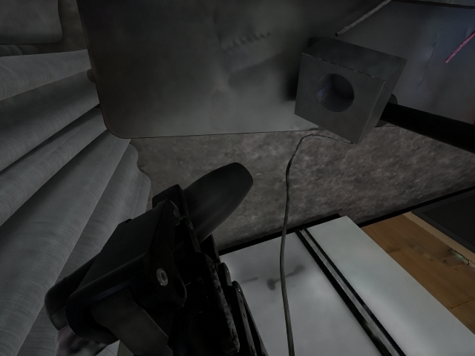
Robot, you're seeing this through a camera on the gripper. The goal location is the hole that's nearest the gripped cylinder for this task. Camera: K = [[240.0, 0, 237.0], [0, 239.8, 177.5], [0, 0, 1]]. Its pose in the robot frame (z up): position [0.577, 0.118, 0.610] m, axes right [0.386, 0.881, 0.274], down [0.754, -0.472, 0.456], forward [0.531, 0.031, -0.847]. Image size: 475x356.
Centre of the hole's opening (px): x=334, y=93
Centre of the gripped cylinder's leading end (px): x=243, y=173
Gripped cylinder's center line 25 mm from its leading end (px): x=221, y=191
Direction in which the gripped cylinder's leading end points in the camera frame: [0.71, -0.59, 0.39]
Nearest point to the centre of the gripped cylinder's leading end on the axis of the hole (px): x=243, y=170
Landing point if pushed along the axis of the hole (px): x=332, y=97
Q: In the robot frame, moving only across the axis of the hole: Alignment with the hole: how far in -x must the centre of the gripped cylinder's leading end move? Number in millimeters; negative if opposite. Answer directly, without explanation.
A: 4
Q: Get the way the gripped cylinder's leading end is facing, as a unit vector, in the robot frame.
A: [0.04, 0.92, -0.40]
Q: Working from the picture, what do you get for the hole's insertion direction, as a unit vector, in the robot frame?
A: [0.02, 0.91, -0.40]
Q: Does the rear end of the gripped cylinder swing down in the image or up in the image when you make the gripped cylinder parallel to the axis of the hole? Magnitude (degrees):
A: 1 degree down
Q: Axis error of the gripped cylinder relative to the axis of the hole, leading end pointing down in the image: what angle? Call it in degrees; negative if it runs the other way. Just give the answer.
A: 1
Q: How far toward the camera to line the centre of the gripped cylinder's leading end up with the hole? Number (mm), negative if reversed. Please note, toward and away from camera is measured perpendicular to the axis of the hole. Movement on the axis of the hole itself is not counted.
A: 5
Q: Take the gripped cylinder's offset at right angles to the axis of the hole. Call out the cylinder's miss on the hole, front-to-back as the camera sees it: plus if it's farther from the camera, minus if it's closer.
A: +5 mm
